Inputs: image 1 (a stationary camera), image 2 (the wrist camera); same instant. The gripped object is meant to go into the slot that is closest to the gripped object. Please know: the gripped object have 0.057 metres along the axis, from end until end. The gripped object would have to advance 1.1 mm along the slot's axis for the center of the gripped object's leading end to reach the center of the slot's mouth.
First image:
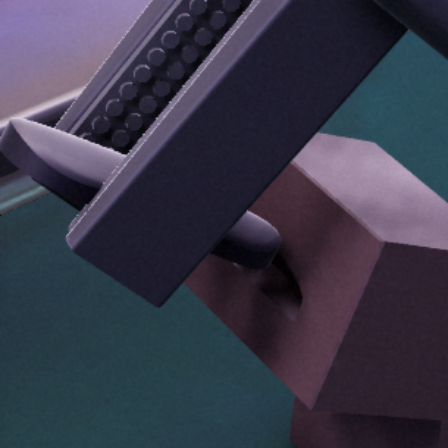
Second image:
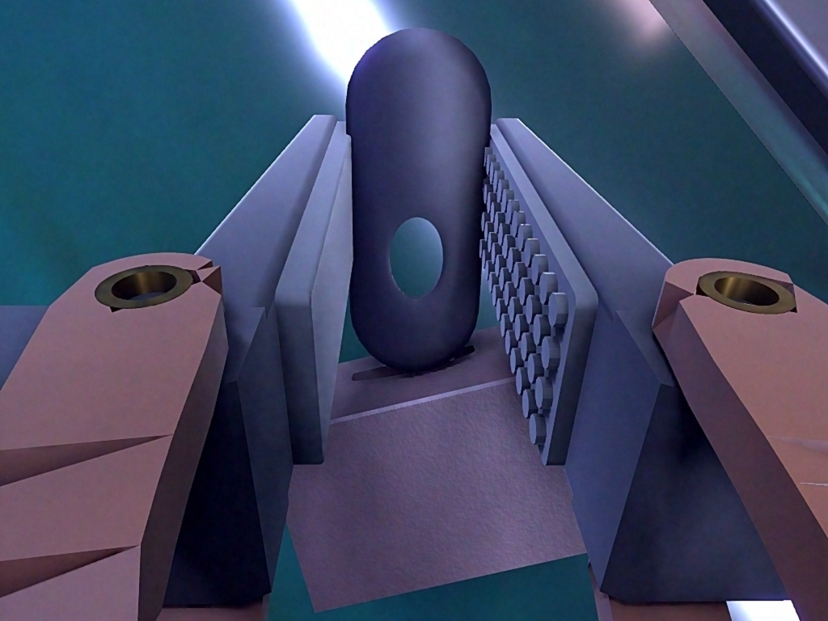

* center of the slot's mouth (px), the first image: x=268, y=270
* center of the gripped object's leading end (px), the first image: x=272, y=244
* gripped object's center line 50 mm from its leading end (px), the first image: x=40, y=149
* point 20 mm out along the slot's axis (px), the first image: x=183, y=259
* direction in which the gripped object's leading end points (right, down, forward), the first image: [0.80, 0.33, 0.50]
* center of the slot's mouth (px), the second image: x=412, y=365
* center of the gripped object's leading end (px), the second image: x=413, y=367
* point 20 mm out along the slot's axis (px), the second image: x=387, y=265
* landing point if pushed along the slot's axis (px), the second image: x=415, y=372
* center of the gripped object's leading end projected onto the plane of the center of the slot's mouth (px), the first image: x=277, y=244
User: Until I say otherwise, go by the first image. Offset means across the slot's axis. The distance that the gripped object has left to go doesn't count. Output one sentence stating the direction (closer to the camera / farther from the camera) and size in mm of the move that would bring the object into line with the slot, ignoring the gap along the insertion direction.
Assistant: Move it 1.8 mm farther from the camera.
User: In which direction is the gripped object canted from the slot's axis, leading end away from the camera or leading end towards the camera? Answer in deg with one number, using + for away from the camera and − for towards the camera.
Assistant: -10
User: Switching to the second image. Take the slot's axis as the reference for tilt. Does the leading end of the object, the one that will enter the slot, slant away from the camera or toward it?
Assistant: away
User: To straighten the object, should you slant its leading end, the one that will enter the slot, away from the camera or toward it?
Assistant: toward
